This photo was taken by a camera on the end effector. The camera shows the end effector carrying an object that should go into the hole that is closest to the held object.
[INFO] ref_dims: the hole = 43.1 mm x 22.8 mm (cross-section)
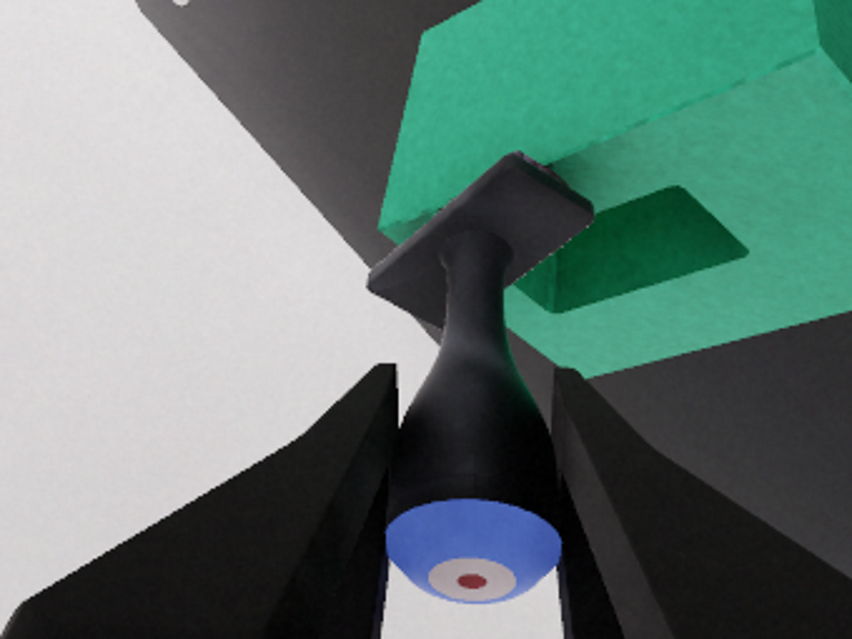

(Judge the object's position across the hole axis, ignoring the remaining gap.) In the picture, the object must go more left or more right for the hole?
More right
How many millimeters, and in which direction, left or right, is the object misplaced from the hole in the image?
23.4 mm, left
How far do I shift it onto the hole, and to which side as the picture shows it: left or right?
23.4 mm to the right
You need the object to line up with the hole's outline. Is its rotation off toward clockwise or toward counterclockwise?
It's off toward counterclockwise.
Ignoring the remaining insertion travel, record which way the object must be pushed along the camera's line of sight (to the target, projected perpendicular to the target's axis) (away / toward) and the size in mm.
Away, 12.4 mm
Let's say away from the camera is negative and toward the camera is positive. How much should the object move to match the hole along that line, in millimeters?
-12.4 mm
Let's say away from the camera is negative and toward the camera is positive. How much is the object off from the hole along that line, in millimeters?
+12.4 mm
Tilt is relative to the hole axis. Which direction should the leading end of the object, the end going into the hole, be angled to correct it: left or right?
right
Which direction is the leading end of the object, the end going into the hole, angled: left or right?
left
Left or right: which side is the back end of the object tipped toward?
Right
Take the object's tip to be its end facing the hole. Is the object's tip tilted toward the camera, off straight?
No.
